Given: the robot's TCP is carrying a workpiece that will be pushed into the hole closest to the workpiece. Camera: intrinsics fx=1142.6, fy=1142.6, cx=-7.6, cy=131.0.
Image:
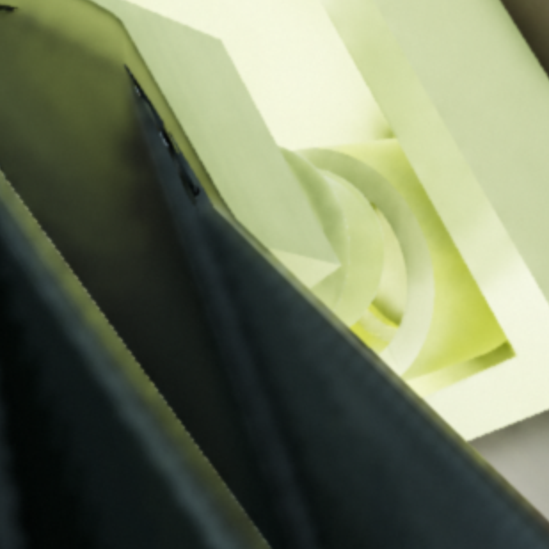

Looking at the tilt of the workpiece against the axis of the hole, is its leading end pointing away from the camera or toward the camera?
away

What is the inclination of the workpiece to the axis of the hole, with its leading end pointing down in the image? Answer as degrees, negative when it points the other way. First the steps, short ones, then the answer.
Leading end at [313, 257]
10 mm back along its center line: [263, 245]
If it were straight, that would be at [260, 268]
The difference has a component of 22.1 px up in the image
At about 8.64 px/mm, that's 22.1 / 8.64 = 2.6 mm
Its rear end leans asin(2.6 / 10) = 15° that way, so its leading end points down in the image
Answer: 15

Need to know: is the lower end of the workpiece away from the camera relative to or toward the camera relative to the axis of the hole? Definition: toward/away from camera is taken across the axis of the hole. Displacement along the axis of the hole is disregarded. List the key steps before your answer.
Leading end at [313, 257], hole at [319, 272]
Gap along the axis ≈ 5.4 mm
Pushed straight in, it lands at [339, 252]
Its miss has a component of 24.7 px toward the camera
Scale that way ≈ 6.53 px/mm
Offset = 24.7 / 6.53 = 3.8 mm
Answer: toward

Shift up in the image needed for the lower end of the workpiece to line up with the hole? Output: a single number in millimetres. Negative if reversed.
-2.0

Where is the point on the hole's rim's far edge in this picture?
[245, 288]

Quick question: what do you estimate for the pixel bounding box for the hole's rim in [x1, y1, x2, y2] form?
[242, 175, 407, 368]

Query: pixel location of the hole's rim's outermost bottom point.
[345, 370]

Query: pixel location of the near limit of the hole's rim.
[403, 254]

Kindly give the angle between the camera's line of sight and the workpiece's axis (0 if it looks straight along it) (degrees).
35°

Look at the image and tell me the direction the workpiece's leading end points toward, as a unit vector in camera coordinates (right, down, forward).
[0.76, 0.21, 0.62]

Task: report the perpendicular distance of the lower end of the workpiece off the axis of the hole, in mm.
4.3 mm
